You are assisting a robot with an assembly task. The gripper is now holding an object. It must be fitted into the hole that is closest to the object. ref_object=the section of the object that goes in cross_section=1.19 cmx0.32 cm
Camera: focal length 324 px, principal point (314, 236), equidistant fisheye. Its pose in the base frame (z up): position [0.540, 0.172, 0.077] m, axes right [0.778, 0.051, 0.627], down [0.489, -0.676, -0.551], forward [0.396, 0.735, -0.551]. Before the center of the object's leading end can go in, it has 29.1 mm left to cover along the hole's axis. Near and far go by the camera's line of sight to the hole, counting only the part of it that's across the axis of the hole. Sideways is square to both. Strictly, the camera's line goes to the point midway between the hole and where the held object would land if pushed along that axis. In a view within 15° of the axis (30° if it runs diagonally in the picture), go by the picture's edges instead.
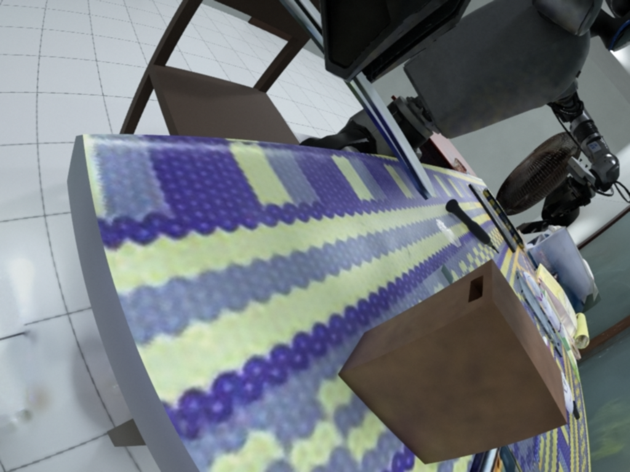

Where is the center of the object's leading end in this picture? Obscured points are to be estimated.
(430, 196)

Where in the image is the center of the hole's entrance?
(476, 288)

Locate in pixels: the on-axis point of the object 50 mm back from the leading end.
(320, 31)

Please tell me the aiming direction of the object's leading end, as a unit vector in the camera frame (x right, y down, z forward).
[0.53, 0.85, 0.06]

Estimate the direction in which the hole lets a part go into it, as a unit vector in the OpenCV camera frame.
[0.64, 0.77, -0.05]

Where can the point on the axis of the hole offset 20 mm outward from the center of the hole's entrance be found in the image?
(434, 232)

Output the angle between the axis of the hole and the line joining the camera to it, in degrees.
68°

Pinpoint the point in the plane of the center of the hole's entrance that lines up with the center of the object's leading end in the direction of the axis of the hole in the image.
(497, 286)

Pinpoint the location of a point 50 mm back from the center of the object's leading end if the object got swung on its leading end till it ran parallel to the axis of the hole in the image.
(299, 54)

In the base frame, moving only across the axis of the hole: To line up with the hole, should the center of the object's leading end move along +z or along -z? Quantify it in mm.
-z, 6.8 mm

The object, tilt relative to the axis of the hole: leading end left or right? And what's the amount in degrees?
left, 9°

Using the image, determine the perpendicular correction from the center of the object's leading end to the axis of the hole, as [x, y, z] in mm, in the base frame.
[3.4, 5.5, -6.8]

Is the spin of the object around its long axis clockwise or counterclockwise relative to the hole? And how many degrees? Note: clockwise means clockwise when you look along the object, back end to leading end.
counterclockwise, 2°

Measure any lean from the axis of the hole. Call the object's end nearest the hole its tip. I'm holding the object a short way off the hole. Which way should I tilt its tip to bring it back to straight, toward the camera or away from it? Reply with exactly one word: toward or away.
toward

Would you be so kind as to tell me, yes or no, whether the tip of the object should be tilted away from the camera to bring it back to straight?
No

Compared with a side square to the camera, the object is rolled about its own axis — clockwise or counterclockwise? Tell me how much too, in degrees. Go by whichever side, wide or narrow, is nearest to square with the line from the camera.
clockwise, 12°

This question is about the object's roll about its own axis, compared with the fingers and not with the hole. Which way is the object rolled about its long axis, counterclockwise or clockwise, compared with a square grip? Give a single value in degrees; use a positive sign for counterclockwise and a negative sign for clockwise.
3

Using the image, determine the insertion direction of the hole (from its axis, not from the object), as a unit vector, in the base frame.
[0.85, -0.52, 0.00]

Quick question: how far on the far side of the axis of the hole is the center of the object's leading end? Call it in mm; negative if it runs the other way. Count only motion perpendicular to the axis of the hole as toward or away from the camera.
-8.0

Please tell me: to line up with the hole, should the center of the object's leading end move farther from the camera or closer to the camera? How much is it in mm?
farther, 8.0 mm

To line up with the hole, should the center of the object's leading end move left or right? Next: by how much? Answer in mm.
left, 4.9 mm

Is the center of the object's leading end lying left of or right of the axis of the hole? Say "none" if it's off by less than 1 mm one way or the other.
right

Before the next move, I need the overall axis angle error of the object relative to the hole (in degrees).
10°

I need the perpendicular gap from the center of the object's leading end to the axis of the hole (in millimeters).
9.4 mm
